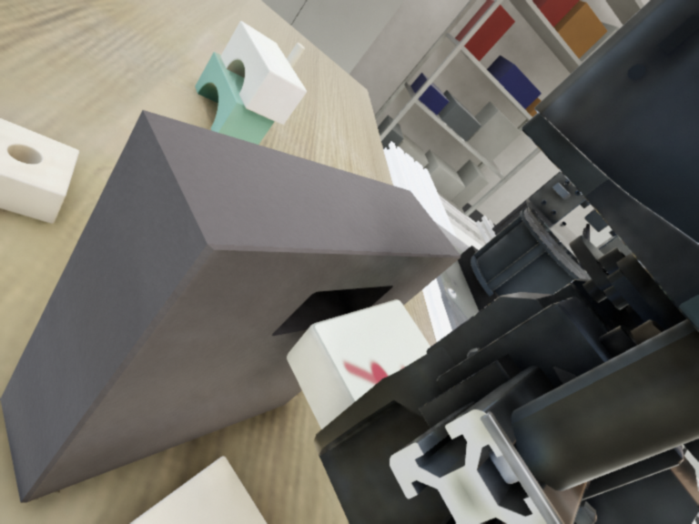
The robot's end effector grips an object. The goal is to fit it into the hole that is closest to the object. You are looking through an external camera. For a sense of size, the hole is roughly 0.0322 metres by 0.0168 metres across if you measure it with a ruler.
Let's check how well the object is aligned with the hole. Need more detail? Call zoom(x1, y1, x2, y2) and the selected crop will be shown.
zoom(240, 210, 480, 450)
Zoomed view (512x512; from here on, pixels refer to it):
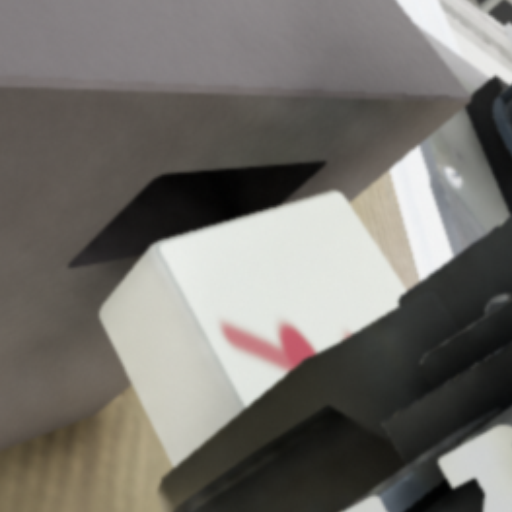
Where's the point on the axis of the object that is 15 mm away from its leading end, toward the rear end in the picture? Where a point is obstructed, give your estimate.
(289, 354)
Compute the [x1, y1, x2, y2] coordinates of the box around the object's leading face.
[91, 179, 335, 311]
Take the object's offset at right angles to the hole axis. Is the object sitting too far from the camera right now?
Yes
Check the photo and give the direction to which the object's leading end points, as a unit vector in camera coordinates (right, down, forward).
[-0.52, -0.77, 0.36]
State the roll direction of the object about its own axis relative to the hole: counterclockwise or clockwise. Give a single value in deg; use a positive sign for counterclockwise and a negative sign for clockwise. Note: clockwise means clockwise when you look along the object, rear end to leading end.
13
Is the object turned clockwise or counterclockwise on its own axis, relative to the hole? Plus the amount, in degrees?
counterclockwise, 13°
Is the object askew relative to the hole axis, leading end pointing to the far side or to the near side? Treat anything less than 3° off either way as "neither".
neither
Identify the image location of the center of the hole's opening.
(208, 210)
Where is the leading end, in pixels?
(219, 241)
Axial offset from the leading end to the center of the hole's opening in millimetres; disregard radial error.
2.9 mm
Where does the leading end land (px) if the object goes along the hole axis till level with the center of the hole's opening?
(207, 221)
